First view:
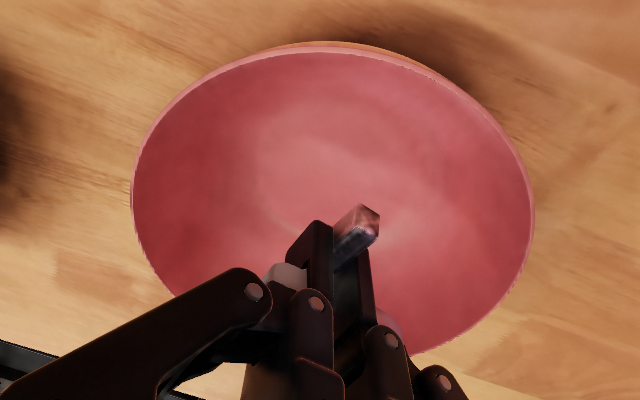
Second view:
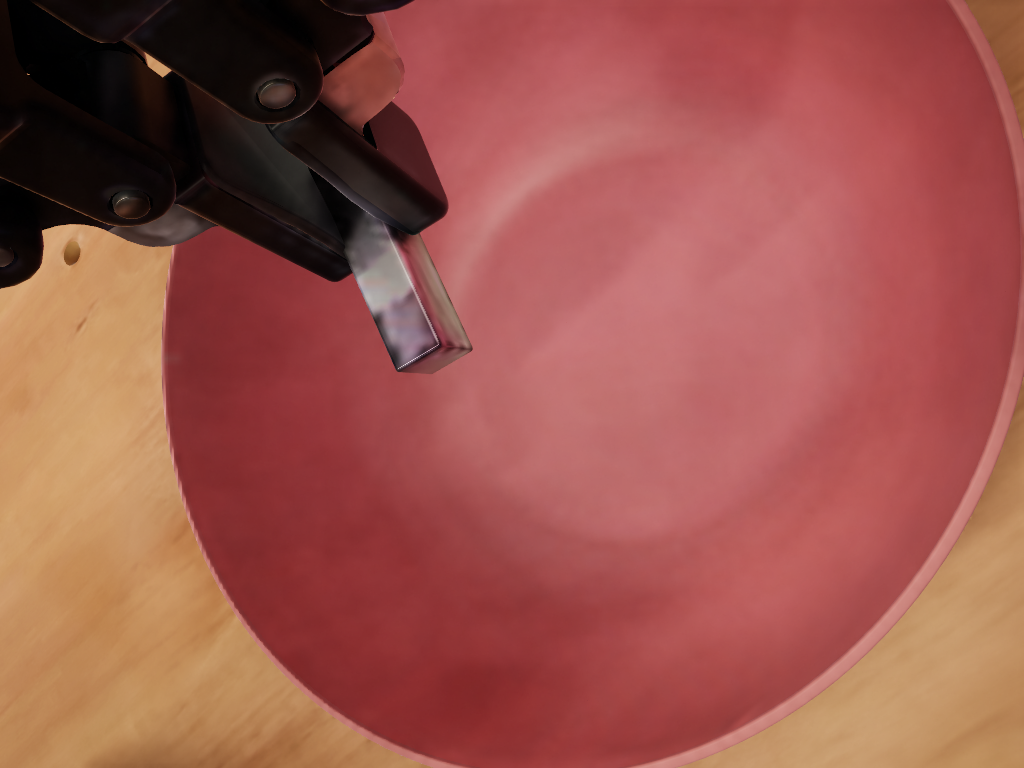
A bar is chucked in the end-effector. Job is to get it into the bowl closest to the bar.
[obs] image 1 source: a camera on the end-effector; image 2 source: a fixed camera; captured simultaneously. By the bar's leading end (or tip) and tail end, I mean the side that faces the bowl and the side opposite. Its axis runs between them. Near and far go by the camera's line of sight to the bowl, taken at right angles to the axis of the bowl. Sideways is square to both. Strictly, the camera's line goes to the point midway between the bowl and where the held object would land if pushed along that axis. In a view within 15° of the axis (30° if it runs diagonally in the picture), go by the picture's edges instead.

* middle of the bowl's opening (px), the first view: (323, 248)
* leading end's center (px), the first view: (323, 248)
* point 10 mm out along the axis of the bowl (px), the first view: (321, 264)
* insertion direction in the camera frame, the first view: [0.10, -0.57, 0.81]
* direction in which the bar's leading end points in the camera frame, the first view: [0.17, -0.67, 0.73]
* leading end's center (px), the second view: (385, 216)
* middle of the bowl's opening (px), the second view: (496, 284)
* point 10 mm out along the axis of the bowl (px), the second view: (467, 271)
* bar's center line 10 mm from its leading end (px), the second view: (353, 205)
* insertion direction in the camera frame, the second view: [0.47, 0.13, 0.87]
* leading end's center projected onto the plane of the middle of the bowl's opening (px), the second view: (440, 242)
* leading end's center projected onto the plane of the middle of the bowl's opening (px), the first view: (327, 220)
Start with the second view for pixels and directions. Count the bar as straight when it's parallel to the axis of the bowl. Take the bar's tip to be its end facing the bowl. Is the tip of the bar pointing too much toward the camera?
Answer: No
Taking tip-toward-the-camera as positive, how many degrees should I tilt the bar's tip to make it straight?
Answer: 7 degrees
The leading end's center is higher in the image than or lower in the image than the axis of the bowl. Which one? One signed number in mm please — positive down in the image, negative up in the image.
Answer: -3
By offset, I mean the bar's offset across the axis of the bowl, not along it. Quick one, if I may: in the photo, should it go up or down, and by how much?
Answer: Down, 3 mm
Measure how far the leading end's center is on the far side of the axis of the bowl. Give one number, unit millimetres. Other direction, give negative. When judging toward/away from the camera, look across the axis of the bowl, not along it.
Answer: 15
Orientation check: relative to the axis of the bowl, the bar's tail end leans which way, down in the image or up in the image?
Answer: down
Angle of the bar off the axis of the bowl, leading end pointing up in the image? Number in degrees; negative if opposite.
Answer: 4
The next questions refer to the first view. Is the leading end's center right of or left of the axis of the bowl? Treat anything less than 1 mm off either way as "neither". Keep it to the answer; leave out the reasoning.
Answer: neither
